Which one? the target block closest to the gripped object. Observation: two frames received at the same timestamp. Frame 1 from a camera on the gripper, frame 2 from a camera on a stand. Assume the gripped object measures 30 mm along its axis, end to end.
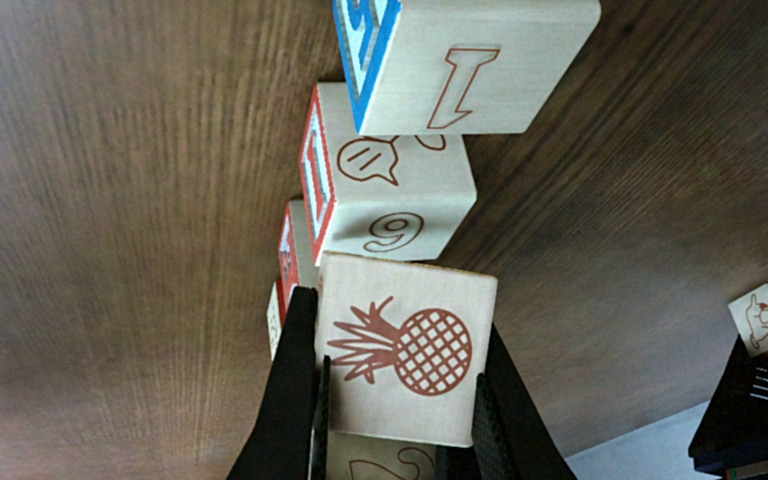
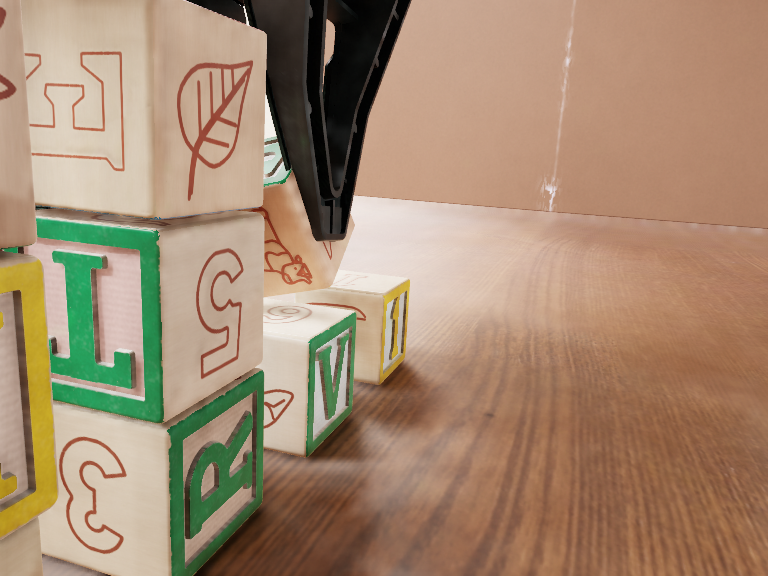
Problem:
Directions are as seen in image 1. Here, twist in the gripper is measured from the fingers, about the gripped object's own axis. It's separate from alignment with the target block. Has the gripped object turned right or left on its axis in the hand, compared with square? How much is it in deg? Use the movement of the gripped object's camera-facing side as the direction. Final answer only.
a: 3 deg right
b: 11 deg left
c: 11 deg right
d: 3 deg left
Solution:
d
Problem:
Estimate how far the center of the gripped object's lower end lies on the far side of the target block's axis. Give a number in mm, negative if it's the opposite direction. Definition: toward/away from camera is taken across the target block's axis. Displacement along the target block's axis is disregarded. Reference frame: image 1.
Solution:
-12.1
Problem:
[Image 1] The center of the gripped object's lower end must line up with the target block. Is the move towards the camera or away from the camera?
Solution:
Away
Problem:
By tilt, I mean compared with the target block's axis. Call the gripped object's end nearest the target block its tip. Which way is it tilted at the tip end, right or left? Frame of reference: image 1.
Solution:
right
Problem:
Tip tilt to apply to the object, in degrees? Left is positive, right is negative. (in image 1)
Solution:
+20°
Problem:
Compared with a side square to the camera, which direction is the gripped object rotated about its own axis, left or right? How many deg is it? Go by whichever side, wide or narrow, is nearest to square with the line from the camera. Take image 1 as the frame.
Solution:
9 deg right
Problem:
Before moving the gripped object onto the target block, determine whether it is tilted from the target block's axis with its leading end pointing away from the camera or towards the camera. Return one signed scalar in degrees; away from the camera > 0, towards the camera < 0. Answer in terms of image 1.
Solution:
-23
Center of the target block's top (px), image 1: [391, 235]
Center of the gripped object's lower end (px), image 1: [402, 261]
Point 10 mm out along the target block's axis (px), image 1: [400, 278]
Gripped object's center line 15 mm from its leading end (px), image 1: [391, 339]
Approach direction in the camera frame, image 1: [-0.17, -0.89, 0.42]
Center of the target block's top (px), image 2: [282, 315]
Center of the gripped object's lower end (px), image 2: [294, 262]
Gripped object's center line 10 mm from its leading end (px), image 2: [280, 231]
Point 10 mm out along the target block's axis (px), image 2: [283, 276]
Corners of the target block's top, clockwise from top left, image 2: [196, 321], [259, 296], [358, 309], [310, 339]
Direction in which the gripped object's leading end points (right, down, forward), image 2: [0.29, 0.78, 0.56]
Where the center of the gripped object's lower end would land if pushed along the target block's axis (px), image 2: [293, 303]
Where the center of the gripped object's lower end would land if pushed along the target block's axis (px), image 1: [392, 208]
